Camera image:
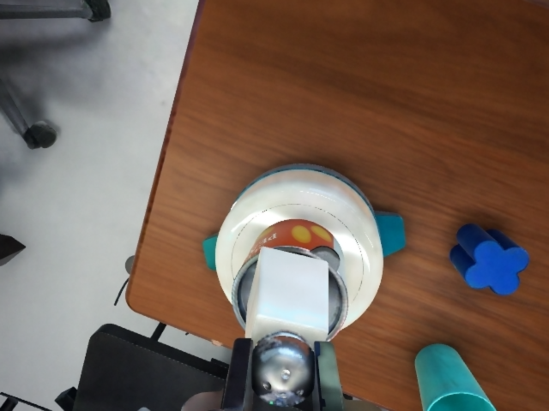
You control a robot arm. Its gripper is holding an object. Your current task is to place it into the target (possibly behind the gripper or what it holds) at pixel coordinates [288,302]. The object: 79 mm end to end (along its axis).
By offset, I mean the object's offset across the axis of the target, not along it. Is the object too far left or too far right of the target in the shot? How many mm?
Left, 3.2 mm
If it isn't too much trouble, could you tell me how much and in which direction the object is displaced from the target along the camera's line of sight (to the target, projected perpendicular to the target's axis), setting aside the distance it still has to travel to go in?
14.5 mm toward the camera
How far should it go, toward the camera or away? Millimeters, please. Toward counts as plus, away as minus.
-14.5 mm
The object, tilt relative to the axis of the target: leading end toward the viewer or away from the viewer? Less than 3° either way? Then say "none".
none
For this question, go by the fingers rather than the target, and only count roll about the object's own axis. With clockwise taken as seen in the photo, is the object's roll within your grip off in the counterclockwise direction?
No
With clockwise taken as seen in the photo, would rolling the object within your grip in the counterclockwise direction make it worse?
No
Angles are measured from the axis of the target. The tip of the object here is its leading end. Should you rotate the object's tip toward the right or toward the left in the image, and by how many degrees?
Toward the right, 5°
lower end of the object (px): (287, 282)
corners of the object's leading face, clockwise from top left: (261, 244), (328, 260), (311, 319), (247, 304)
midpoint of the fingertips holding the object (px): (282, 362)
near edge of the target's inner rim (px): (299, 254)
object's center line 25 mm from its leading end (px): (285, 307)
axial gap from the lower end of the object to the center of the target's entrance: 7.1 mm
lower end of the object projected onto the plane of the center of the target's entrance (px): (288, 277)
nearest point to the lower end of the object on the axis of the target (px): (287, 308)
